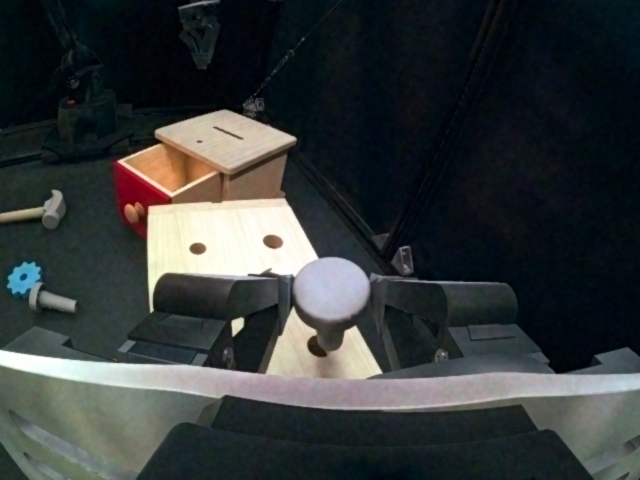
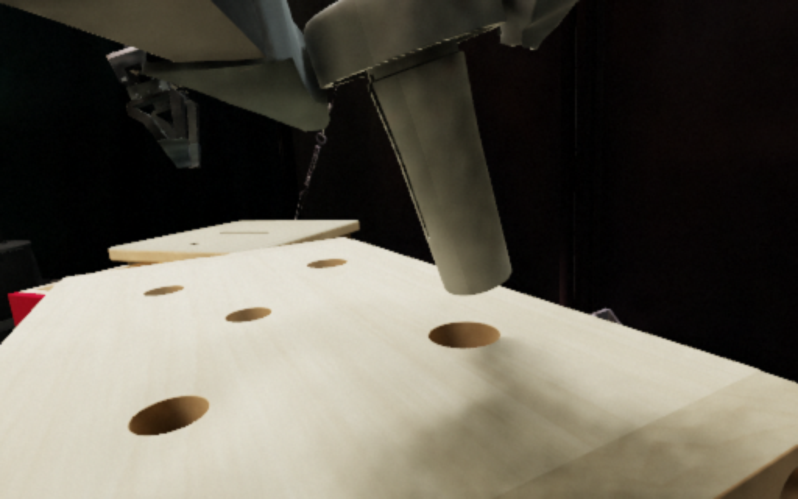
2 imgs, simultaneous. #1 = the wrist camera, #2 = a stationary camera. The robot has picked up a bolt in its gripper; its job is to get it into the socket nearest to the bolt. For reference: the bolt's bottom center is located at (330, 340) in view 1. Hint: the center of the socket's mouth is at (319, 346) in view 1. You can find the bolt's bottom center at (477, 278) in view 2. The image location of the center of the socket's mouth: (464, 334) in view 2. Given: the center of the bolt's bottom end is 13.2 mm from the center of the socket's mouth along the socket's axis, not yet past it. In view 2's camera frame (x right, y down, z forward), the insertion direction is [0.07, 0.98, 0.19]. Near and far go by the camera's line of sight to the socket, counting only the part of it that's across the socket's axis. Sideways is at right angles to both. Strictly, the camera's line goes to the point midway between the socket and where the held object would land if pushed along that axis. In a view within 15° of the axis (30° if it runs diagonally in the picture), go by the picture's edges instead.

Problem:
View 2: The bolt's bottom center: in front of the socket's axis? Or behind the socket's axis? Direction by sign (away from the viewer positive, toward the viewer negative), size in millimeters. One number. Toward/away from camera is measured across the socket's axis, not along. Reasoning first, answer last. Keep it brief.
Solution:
View 2: bottom at (477, 278), socket at (464, 334)
View 1: bottom at (330, 340), socket at (319, 346)
Let g be the gap along the axis, d the offset away from view 2's camera, and s the offset to the right in view 2
s ≈ 3.3 mm
In view 2 it looks 11.3 mm out along the axis: 0.93 g + 0.37 d - 0.01 s = 11.3
In view 1 it looks 5.7 mm out along the axis: 0.55 g + 0.82 d + 0.16 s = 5.7
Solving: g = 13.2 mm, d = -2.5 mm
=> -2.5

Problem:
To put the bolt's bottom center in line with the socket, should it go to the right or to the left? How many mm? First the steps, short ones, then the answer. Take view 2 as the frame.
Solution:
Bottom at (477, 278), socket at (464, 334)
Gap along the axis ≈ 13.2 mm
Pushed straight in, it lands at (479, 338)
Its miss has a component of 15.5 px to the right
Scale that way ≈ 4.66 px/mm
Offset = 15.5 / 4.66 = 3.3 mm
=> 3.3 mm left

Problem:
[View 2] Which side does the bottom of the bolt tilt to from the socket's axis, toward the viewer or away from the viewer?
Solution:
away

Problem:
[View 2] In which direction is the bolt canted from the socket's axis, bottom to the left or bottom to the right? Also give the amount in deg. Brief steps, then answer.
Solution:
Bottom at (477, 278)
50 mm back along its center line: (402, 27)
If it were straight, that would be at (468, 21)
The difference has a component of 63.7 px to the left
At about 5.56 px/mm, that's 63.7 / 5.56 = 11.5 mm
Its rear end leans asin(11.5 / 50) = 13° that way, so its bottom points to the right
=> 13 degrees right

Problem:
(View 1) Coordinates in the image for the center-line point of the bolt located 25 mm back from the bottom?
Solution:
(330, 319)

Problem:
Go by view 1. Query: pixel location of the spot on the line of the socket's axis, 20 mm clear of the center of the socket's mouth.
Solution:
(328, 328)

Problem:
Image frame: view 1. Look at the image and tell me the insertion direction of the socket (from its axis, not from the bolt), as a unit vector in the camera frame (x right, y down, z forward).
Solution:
[-0.25, 0.74, 0.62]

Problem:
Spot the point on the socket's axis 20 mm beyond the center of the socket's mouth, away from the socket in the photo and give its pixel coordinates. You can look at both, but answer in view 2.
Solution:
(460, 245)

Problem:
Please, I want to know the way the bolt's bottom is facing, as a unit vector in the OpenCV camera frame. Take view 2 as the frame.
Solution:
[0.32, 0.89, 0.32]

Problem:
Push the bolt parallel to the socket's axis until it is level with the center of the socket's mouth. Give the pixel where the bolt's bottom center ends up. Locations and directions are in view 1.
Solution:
(324, 351)

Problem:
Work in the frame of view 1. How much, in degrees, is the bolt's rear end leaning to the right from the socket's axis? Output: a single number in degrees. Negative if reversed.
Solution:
-11

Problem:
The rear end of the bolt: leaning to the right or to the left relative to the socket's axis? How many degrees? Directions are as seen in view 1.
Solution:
11 degrees left
